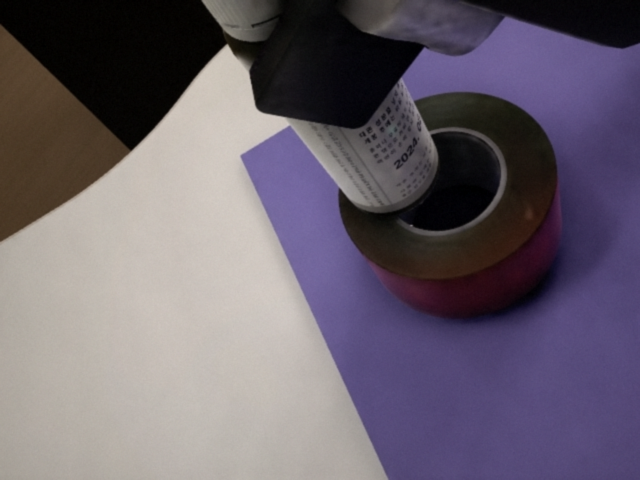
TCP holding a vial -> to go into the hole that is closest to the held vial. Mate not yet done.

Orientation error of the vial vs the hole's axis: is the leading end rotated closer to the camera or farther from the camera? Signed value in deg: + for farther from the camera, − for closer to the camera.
+2

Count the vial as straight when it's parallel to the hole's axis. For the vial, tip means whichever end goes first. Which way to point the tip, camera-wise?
Toward the camera.

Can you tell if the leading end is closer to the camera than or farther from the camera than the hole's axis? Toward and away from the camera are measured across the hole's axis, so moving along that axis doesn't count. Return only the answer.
Farther

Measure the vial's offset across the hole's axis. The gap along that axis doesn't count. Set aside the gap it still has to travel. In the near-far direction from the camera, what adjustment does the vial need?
Move it nearer the camera.

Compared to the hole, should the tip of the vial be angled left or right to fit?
Left.

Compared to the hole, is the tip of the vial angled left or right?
Right.

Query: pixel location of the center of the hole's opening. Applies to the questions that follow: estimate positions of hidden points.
[441, 179]

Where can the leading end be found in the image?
[393, 174]

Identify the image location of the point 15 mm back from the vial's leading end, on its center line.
[372, 142]

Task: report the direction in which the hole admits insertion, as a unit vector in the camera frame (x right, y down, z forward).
[0.35, 0.44, 0.83]

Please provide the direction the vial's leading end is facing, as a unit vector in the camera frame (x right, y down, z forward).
[0.39, 0.40, 0.83]

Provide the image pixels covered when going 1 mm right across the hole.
4.3

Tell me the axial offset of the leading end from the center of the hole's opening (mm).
1.8 mm

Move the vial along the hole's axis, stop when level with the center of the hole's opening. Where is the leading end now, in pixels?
[395, 178]
